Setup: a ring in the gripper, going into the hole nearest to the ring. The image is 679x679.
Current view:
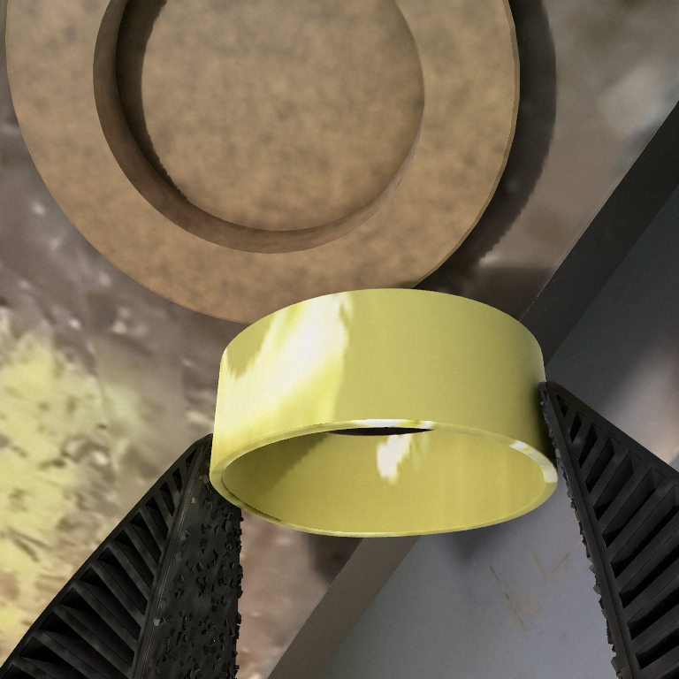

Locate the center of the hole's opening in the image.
[256, 103]
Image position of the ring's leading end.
[380, 372]
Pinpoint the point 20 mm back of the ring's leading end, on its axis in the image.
[381, 488]
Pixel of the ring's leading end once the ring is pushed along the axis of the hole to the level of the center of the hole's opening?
[385, 326]
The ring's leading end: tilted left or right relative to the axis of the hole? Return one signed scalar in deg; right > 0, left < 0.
-13.0
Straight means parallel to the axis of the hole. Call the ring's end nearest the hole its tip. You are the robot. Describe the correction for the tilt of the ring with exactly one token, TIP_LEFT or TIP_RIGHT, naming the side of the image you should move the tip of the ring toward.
TIP_RIGHT
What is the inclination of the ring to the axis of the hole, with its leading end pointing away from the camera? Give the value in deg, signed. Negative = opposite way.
-26.0
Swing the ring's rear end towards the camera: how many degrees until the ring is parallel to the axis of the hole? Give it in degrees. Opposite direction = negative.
26.0
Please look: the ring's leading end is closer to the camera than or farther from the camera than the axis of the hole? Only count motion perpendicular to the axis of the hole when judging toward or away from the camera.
Farther
